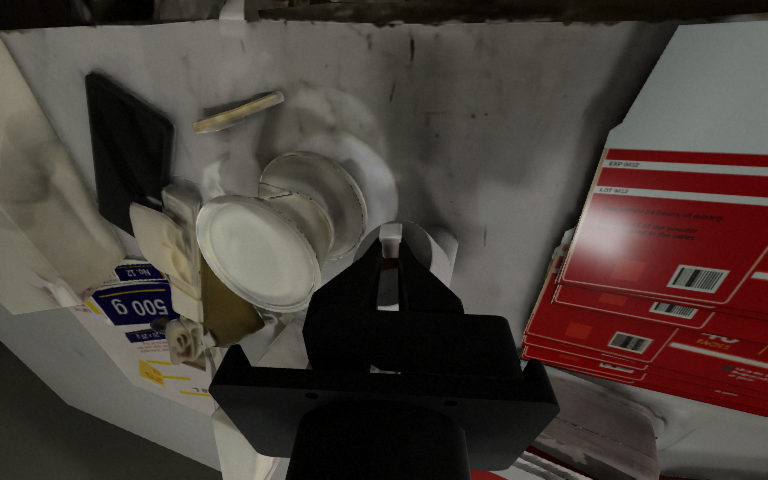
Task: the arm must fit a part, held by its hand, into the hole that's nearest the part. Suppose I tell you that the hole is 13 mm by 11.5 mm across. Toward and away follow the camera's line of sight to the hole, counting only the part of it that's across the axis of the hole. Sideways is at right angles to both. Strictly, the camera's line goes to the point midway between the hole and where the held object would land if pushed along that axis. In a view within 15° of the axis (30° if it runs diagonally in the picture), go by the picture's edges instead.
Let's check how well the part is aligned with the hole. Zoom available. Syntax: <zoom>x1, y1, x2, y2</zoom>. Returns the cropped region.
<zoom>330, 190, 430, 290</zoom>
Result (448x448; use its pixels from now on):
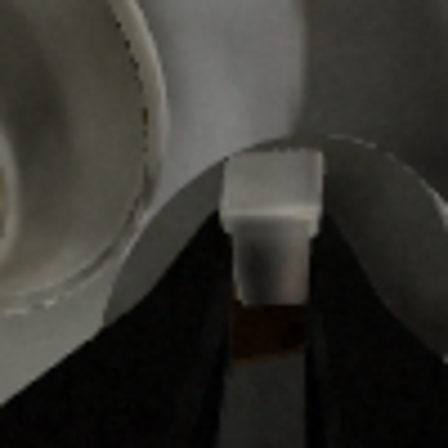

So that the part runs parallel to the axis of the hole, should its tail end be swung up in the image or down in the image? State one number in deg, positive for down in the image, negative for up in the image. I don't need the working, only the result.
20

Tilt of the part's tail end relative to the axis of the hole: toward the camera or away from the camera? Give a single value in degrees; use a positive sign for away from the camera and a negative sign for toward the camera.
-19

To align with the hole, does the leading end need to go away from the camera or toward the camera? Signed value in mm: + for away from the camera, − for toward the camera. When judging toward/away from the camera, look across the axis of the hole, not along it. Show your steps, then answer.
Leading end at (273, 278), hole at (265, 317)
Gap along the axis ≈ 5.6 mm
Pushed straight in, it lands at (292, 293)
Its miss has a component of 7.1 px toward the camera
Scale that way ≈ 5.68 px/mm
Offset = 7.1 / 5.68 = 1.2 mm
Final answer: 1.2
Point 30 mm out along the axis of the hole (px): (150, 235)
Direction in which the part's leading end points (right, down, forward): [0.04, 0.49, 0.87]
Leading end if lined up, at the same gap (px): (246, 303)
